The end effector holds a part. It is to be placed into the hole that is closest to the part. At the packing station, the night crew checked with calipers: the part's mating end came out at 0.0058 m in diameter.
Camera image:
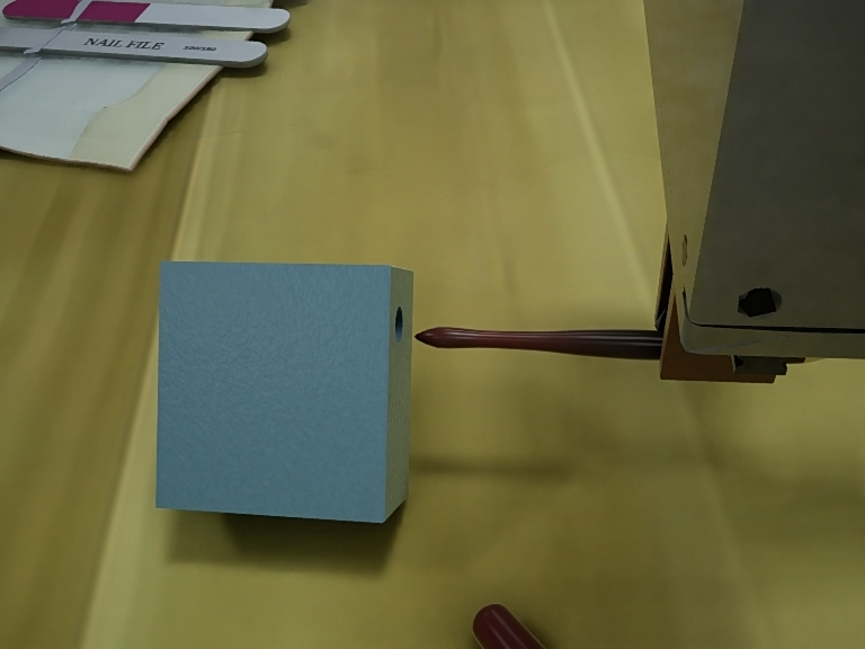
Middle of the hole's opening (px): (399, 324)
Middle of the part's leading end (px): (413, 336)
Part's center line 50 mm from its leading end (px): (607, 343)
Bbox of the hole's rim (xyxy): [395, 306, 402, 342]
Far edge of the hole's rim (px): (402, 324)
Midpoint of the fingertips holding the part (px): (712, 346)
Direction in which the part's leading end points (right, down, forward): [-0.99, -0.03, 0.13]
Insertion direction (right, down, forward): [-0.99, -0.03, 0.17]
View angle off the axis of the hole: 78°
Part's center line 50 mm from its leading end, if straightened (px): (607, 342)
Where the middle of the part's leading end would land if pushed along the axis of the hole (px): (398, 336)
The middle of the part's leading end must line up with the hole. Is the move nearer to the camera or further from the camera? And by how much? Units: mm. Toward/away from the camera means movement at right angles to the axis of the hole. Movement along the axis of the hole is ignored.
Further, 0.9 mm
